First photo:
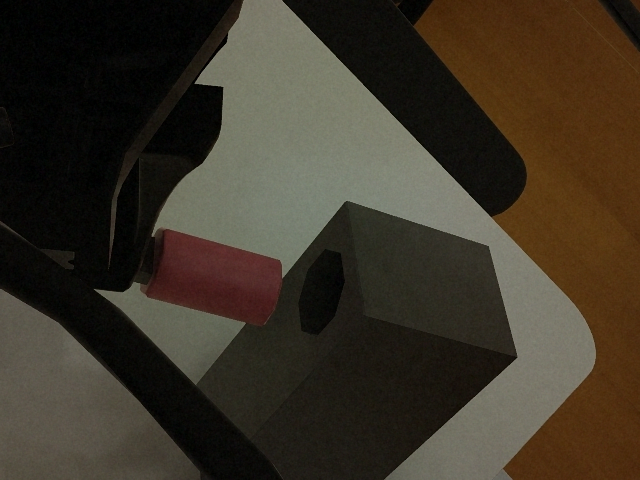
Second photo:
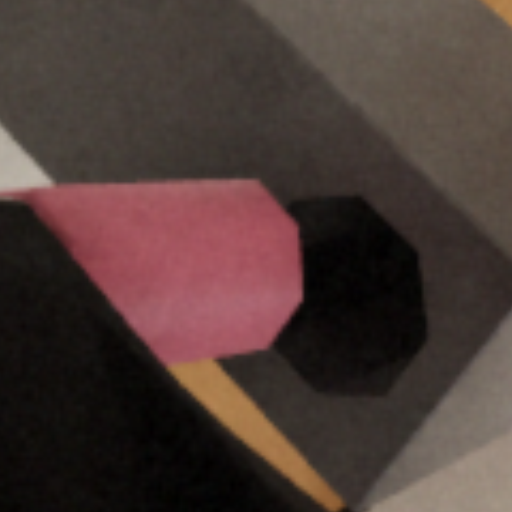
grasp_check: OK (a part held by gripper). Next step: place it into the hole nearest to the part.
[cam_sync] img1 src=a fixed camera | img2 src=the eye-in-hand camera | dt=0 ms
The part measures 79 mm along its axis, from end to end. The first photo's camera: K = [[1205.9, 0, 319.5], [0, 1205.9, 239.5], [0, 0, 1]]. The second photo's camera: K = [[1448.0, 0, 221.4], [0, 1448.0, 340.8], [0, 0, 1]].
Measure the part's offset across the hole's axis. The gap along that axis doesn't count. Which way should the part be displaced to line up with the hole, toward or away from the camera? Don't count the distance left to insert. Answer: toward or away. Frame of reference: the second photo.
toward
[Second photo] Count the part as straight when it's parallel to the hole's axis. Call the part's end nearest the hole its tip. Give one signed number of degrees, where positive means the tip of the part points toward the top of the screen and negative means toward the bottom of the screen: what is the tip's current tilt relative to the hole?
-6.6
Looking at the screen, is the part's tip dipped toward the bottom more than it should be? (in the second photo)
Yes
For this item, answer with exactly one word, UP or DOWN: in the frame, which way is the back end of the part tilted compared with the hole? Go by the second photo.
UP
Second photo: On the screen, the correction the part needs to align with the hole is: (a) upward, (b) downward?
(b) downward
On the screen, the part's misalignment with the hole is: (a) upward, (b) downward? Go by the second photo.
(a) upward
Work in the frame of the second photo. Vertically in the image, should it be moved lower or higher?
Lower
